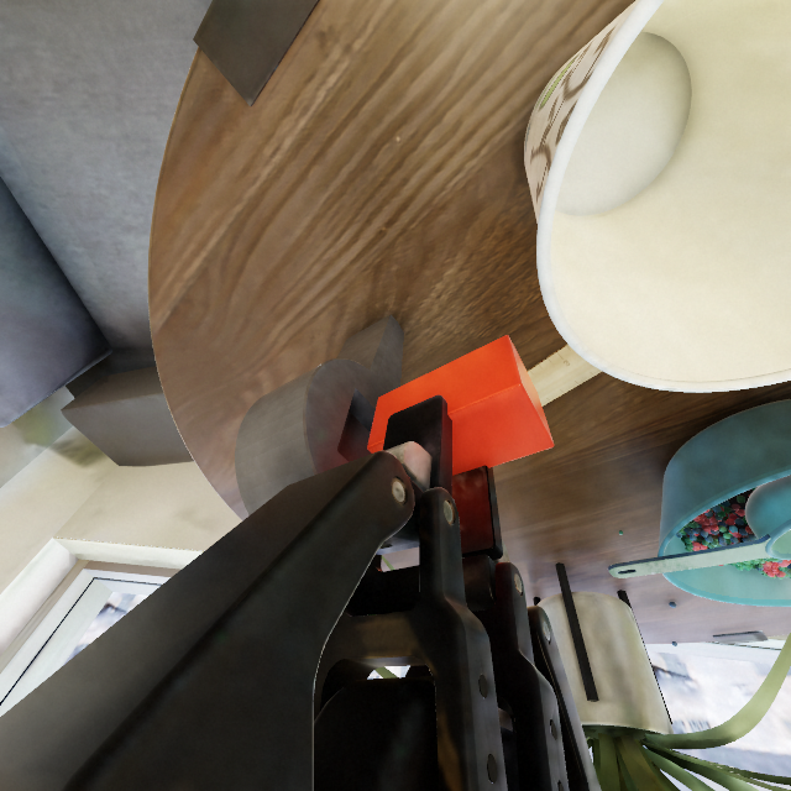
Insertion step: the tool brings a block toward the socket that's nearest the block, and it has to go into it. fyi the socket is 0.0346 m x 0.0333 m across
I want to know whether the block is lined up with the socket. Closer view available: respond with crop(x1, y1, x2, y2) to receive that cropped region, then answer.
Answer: crop(250, 290, 560, 600)
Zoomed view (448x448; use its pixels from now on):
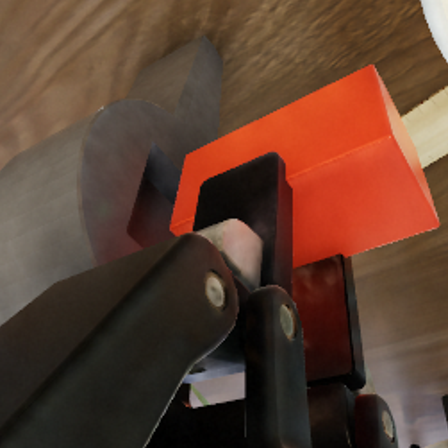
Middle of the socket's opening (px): (180, 222)
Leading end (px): (207, 223)
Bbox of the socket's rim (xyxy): [125, 140, 220, 308]
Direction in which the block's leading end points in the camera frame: [-0.83, 0.36, 0.42]
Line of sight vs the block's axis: 62.0°
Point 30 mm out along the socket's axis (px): (276, 185)
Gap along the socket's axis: 5 mm
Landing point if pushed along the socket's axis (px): (193, 228)
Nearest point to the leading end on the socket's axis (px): (193, 217)
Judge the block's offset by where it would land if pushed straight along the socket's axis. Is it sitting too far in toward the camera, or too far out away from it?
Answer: Too far out away from it
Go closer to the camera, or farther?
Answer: Closer.
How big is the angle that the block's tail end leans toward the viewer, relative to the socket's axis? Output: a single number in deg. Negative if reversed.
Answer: -1.0
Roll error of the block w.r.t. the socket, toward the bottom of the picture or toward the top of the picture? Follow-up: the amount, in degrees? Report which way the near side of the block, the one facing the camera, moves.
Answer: 1.5° up
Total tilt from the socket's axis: 1.0°
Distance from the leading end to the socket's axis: 7 mm
